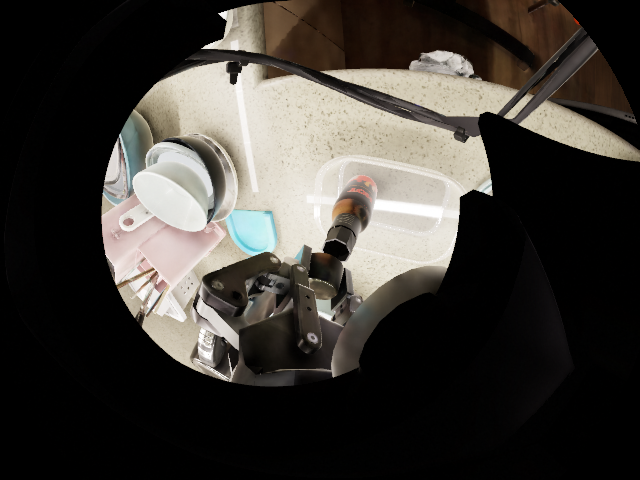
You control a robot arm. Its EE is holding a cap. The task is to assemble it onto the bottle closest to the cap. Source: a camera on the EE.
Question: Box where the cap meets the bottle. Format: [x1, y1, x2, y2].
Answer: [280, 220, 380, 320]
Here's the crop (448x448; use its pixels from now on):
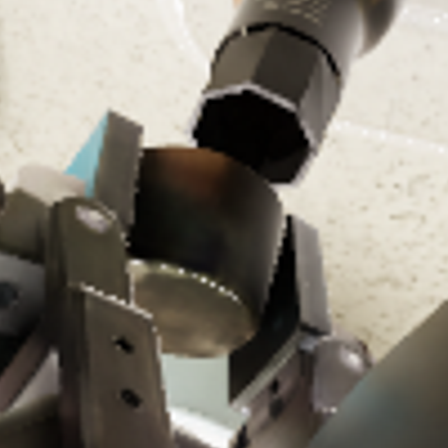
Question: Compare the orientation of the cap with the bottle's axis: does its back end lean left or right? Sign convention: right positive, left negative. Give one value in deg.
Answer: +5.6
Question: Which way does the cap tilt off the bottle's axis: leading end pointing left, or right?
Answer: left
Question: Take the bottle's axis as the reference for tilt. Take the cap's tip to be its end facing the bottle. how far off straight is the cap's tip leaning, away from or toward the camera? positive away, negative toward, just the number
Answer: -11.6°
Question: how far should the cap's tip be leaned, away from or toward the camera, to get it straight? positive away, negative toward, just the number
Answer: +11.6°
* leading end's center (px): (198, 201)
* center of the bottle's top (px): (250, 141)
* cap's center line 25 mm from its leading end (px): (161, 314)
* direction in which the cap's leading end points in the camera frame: [0.27, -0.72, 0.64]
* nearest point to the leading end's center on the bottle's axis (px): (220, 208)
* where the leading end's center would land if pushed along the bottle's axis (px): (229, 135)
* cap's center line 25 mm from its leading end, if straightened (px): (154, 293)
